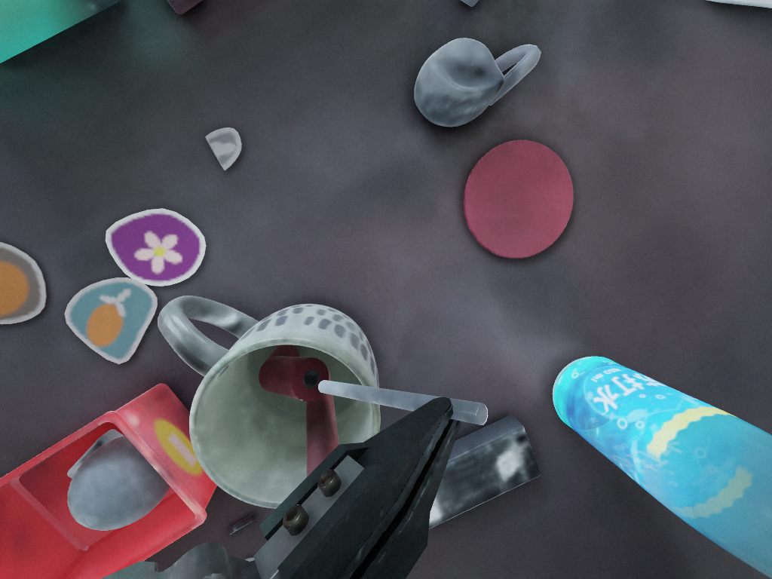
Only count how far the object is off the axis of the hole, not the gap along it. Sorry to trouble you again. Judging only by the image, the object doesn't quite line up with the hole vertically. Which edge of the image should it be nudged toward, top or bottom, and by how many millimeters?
Top, 2.8 mm

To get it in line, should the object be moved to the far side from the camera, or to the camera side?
To the far side from the camera, 2.6 mm.

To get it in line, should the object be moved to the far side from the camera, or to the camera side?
To the far side from the camera, 2.6 mm.
